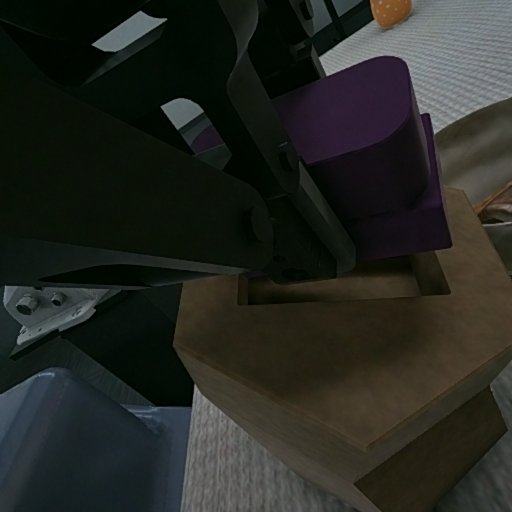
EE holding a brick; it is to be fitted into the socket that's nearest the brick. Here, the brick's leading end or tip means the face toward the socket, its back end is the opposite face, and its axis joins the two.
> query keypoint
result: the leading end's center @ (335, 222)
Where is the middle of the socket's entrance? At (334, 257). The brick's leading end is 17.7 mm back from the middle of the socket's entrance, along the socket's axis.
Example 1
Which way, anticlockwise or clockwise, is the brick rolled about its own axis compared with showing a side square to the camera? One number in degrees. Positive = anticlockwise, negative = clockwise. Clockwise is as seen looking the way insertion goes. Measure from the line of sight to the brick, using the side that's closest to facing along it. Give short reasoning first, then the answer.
Across its leading end, its midline runs from (250, 239) to (446, 199)
Square to the camera, that would run from (253, 274) to (427, 163)
So it's rolled about 27° clockwise
Final answer: -27
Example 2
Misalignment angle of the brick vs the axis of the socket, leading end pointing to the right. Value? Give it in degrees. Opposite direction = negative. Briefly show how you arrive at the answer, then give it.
Leading end at (335, 222)
10 mm back along its center line: (323, 203)
If it were straight, that would be at (337, 197)
The difference has a component of 13.1 px to the left
At about 3.47 px/mm, that's 13.1 / 3.47 = 3.8 mm
Its back end leans asin(3.8 / 10) = 22° that way, so its leading end points to the right
Final answer: 22
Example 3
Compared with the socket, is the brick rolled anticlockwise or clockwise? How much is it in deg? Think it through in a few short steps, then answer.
Across its leading end, its midline runs from (250, 239) to (446, 199)
Matched to the socket, that would run from (249, 253) to (442, 184)
So it's rolled about 10° clockwise
Final answer: 10° clockwise
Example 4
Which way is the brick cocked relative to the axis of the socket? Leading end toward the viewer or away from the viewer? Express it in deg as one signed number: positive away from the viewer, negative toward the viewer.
11
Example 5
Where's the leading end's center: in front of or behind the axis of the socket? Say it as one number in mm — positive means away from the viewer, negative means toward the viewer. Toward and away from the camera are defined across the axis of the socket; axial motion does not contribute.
-0.4
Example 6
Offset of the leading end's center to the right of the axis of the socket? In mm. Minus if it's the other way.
-0.5
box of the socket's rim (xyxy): [236, 215, 452, 306]
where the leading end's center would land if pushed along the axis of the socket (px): (333, 258)
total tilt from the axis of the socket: 25°
